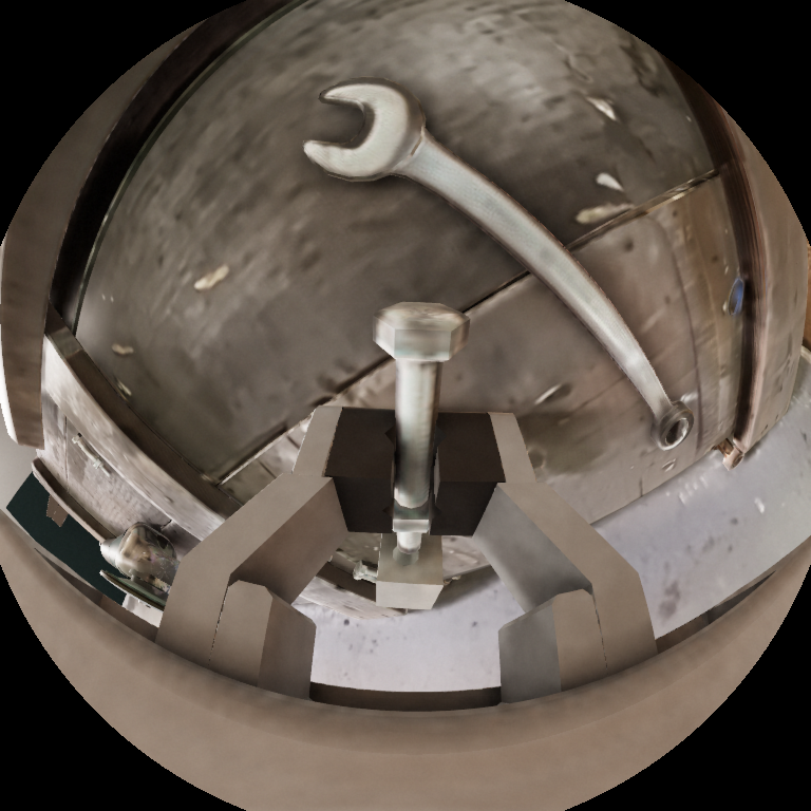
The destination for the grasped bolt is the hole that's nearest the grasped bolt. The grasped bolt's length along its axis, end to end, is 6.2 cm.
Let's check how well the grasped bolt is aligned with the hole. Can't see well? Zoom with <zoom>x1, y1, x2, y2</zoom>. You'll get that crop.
<zoom>330, 470, 460, 600</zoom>
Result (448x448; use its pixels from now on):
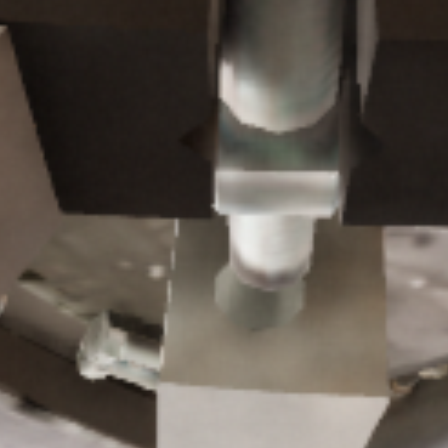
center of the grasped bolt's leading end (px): [269, 261]
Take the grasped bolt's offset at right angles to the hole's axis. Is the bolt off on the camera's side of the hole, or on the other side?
the other side
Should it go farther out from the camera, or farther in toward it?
Farther in toward the camera, 0.9 mm.
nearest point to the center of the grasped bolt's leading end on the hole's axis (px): [263, 270]
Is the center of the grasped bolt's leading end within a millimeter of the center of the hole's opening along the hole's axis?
no
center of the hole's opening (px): [259, 291]
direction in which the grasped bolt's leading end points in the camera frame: [-0.02, 0.83, 0.56]
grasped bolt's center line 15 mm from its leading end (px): [275, 155]
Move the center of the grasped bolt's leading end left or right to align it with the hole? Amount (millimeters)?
0.3 mm left
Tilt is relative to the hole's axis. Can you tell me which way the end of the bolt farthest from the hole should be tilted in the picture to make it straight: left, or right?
Right
